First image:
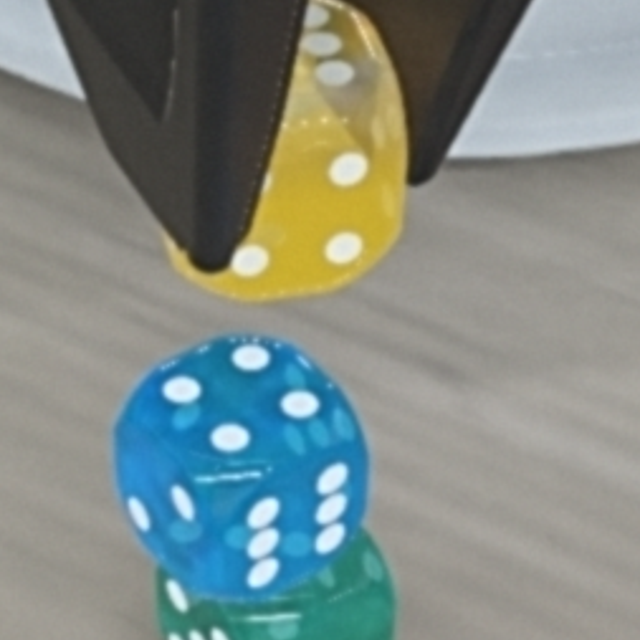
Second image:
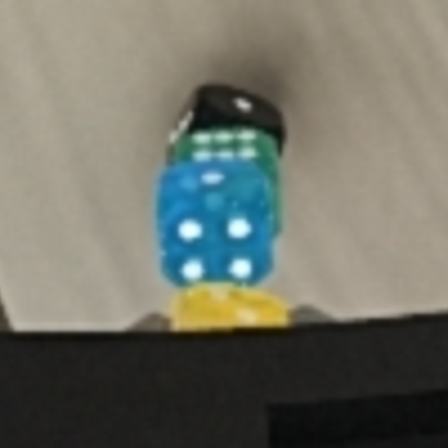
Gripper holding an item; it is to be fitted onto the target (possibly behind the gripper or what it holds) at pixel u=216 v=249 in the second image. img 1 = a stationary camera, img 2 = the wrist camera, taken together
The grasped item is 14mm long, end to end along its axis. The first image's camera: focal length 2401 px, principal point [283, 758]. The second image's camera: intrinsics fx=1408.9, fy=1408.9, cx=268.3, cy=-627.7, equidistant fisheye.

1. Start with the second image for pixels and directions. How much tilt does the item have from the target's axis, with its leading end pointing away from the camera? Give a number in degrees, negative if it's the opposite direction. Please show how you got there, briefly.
If it were straight, the item would be seen about 32° from end-on
It's seen about 33° from end-on
Its rear end leans 33 - 32 = 1° farther from the camera, so its leading end points closer to the camera
Answer: -1
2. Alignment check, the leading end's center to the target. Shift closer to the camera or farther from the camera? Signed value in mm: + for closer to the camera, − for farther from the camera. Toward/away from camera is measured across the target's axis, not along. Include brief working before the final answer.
The second image: leading end at [223, 330], target at [216, 249]
The first image: leading end at [269, 235], target at [241, 396]
Let g be the gap along the axis, d the offset away from the second image's camera, and s the offset to the right in the second image
s ≈ 0.4 mm
In the second image it looks 9.8 mm out along the axis: 0.49 g + 0.87 d = 9.8
In the first image it looks 10.3 mm out along the axis: 0.74 g - 0.55 d + 0.38 s = 10.3
Solving: g = 15.6 mm, d = 2.5 mm
Answer: +2.5
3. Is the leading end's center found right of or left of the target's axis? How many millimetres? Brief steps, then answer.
Leading end at [223, 330], target at [216, 249]
Gap along the axis ≈ 15.6 mm
Pushed straight on, it lands at [220, 266]
Its miss has a component of 3.0 px right
Scale that way ≈ 8.19 px/mm
Offset = 3.0 / 8.19 = 0.4 mm
Answer: right, 0.4 mm
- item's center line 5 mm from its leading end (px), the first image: [270, 172]
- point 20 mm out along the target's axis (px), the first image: [242, 161]
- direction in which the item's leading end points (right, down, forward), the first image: [-0.03, 0.63, 0.78]
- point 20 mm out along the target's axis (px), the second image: [220, 332]
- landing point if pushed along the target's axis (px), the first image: [266, 415]
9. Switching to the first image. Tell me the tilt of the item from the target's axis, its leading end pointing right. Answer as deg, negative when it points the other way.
-1
